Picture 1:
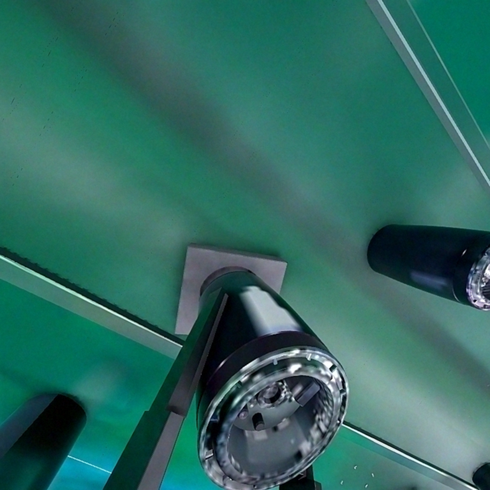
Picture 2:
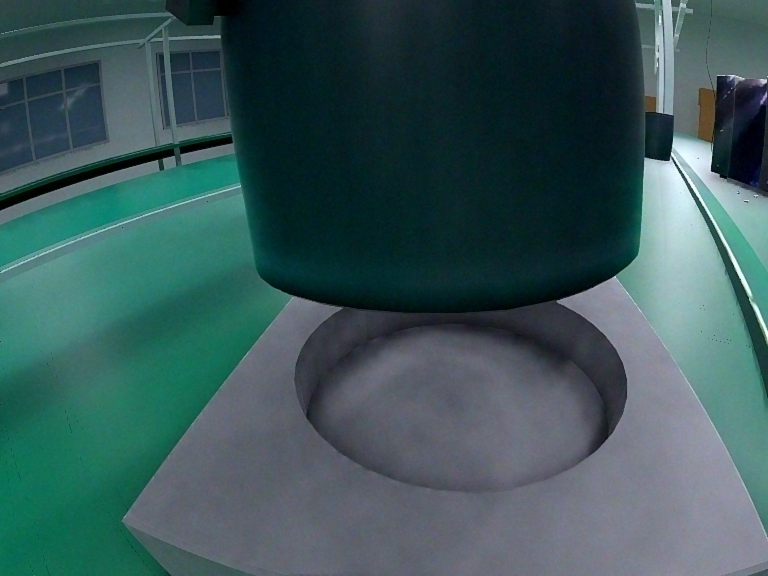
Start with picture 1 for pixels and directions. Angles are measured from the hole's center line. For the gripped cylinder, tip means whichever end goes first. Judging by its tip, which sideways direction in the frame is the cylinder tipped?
Left

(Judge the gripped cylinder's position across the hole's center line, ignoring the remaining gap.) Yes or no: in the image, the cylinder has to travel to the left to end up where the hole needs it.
Yes

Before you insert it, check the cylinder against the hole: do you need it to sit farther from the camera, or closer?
Farther

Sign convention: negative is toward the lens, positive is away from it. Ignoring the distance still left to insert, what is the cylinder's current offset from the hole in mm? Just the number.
-3.4

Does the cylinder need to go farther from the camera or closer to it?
Farther from the camera, by 3.4 mm.
